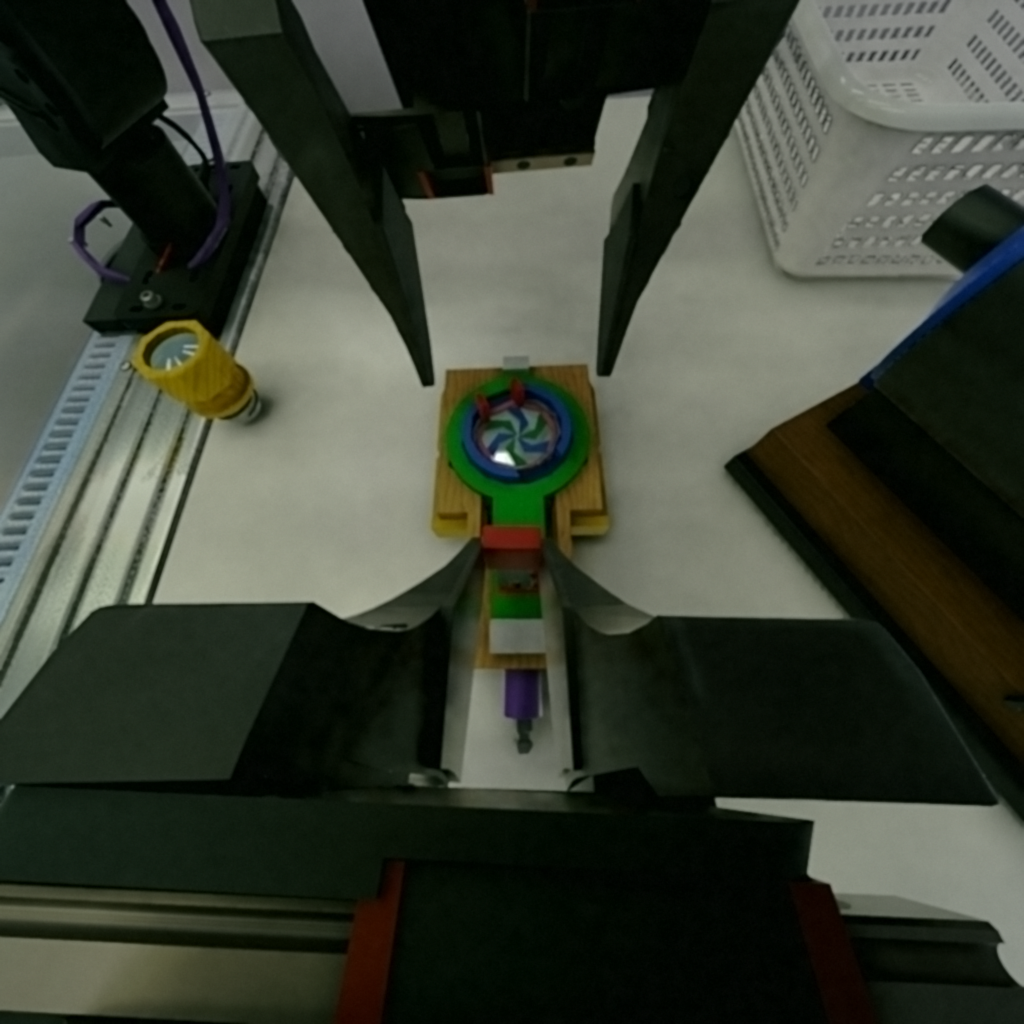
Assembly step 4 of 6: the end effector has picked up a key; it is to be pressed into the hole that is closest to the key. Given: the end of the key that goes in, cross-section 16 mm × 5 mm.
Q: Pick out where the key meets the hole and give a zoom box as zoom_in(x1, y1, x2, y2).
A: zoom_in(460, 530, 560, 630)
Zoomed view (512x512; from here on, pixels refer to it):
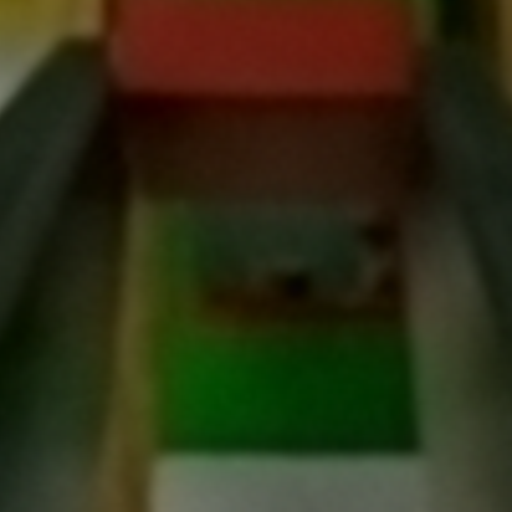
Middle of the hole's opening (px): (304, 267)
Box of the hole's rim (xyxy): [214, 232, 395, 303]
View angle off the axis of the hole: 10 deg
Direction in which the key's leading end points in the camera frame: [0.03, 0.51, 0.86]
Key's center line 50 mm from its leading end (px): (267, 46)
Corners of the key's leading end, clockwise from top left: (206, 264), (356, 266), (356, 300), (204, 298)
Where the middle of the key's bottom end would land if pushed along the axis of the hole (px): (282, 290)
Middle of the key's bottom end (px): (281, 282)

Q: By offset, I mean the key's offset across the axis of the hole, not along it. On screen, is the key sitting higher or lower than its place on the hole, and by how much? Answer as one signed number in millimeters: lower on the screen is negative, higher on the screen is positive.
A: -2 mm

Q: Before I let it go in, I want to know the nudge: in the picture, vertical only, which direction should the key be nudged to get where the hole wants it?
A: Up

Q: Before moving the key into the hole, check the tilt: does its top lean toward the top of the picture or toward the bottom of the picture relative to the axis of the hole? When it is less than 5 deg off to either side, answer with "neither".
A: Up
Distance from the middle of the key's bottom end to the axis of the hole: 3 mm
